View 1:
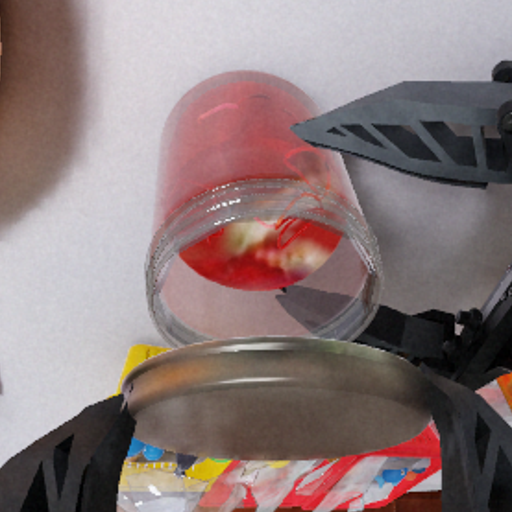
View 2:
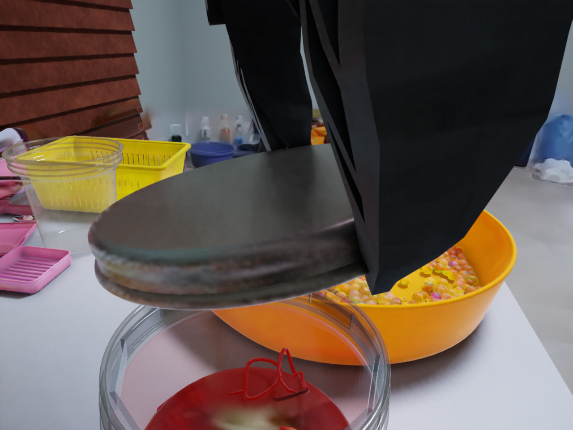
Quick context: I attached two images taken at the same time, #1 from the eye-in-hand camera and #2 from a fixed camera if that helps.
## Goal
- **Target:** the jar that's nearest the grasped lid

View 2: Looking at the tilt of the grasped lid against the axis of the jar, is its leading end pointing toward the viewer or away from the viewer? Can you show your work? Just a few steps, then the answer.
If it were straight, the grasped lid would be seen about 66° from end-on
It's seen about 71° from end-on
Its back end leans 71 - 66 = 5° away from the viewer, so its leading end points toward the viewer
Answer: Toward
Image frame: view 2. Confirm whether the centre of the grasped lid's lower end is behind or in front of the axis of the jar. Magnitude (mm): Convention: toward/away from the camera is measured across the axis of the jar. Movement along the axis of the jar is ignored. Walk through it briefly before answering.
View 2: leading end at (268, 217), jar at (249, 341)
View 1: leading end at (279, 400), jar at (270, 309)
Let g be the gap along the axis, d the offset away from view 2's camera, and s the offset to the right in view 2
s ≈ 4.3 mm
In view 2 it looks 31.1 mm out along the axis: 0.75 g + 0.66 d - 0.02 s = 31.1
In view 1 it looks -1.1 mm across the axis (right is positive): -0.97 d + 0.23 s = -1.1
Solving: g = 39.7 mm, d = 2.2 mm
Answer: Behind, 2.2 mm
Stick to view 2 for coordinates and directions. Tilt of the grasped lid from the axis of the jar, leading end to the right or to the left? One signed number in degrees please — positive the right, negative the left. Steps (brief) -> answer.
Leading end at (268, 217)
10 mm back along its center line: (260, 180)
If it were straight, that would be at (269, 181)
The difference has a component of 8.6 px to the left
At about 3.95 px/mm, that's 8.6 / 3.95 = 2.2 mm
Its back end leans asin(2.2 / 10) = 13° that way, so its leading end points to the right
Answer: 13
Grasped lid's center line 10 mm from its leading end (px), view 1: (279, 434)
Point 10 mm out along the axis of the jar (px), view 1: (273, 331)
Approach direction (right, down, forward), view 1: [-0.16, -0.79, 0.59]
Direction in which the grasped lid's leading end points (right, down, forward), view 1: [-0.02, -0.90, 0.43]
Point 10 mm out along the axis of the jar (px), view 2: (250, 314)
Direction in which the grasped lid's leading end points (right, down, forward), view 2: [0.18, 0.93, 0.33]
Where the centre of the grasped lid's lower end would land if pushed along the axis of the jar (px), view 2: (264, 336)
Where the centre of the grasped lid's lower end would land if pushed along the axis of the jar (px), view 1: (265, 300)
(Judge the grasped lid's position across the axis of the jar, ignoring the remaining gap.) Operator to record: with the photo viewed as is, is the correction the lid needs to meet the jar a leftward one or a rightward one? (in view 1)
Rightward
